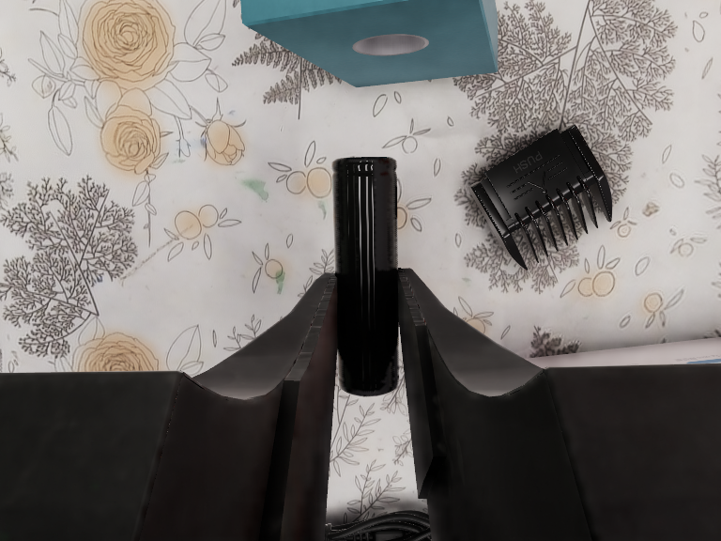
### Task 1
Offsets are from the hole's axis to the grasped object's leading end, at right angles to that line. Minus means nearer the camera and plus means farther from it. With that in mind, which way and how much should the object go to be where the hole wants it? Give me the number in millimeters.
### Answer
+15.4 mm

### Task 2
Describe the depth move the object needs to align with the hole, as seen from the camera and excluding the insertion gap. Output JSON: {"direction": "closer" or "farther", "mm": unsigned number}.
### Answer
{"direction": "farther", "mm": 15.4}

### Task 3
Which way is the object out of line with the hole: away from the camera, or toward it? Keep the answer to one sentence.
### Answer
It is out of line toward the camera.

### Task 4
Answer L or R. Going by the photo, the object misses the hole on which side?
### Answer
L

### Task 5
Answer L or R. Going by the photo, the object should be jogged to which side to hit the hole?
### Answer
R

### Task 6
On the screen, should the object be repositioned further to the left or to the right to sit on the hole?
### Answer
It should be repositioned further to the right.
